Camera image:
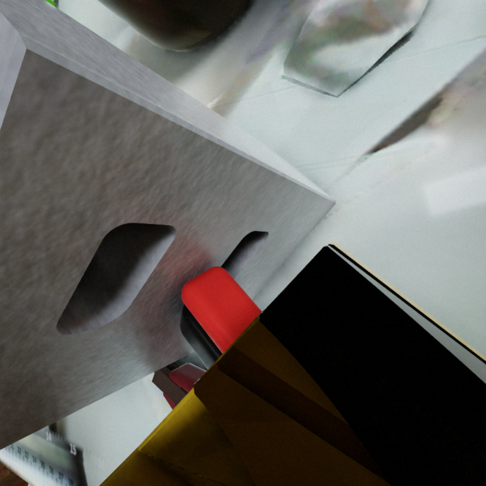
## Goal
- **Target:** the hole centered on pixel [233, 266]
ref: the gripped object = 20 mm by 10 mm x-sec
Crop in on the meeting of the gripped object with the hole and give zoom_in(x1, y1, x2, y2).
zoom_in(30, 110, 330, 410)
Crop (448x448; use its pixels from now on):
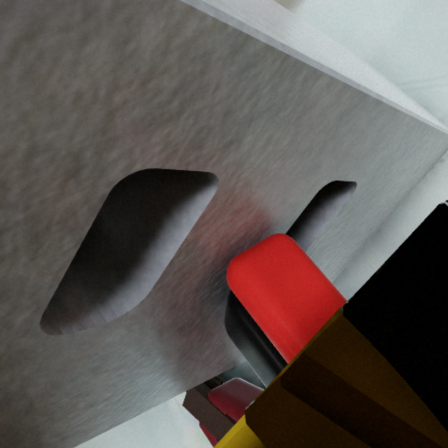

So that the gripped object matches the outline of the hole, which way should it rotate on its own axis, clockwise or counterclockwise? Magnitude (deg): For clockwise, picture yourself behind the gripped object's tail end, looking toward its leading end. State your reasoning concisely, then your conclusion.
Across its leading end, its midline runs from (216, 292) to (272, 258)
Matched to the hole, that would run from (222, 281) to (266, 269)
So it's rolled about 32° counterclockwise
So: clockwise, 32°

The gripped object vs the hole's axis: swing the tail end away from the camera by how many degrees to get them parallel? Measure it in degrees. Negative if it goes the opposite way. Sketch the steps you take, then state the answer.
If it were straight, the gripped object would be seen about 69° from end-on
It's seen about 71° from end-on
Its tail end leans 71 - 69 = 2° away from the camera, so its leading end points toward the camera
So: -2

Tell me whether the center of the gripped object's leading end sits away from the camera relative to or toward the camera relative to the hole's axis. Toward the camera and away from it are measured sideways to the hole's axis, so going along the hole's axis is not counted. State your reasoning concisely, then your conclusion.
Leading end at (246, 274), hole at (304, 233)
Gap along the axis ≈ 0.5 mm
Pushed straight in, it lands at (244, 272)
Its miss has a component of 9.3 px toward the camera
Scale that way ≈ 2.39 px/mm
Offset = 9.3 / 2.39 = 3.9 mm
So: toward

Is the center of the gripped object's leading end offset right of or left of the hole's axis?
left

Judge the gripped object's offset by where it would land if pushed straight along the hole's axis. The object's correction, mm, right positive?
10.3 mm

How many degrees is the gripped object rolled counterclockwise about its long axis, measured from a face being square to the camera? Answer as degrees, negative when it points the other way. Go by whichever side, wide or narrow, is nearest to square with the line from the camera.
-22
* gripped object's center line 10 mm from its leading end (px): (290, 330)
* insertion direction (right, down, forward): [-0.64, -0.67, 0.37]
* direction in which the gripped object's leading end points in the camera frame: [-0.65, -0.68, 0.35]
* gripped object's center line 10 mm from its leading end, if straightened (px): (290, 331)
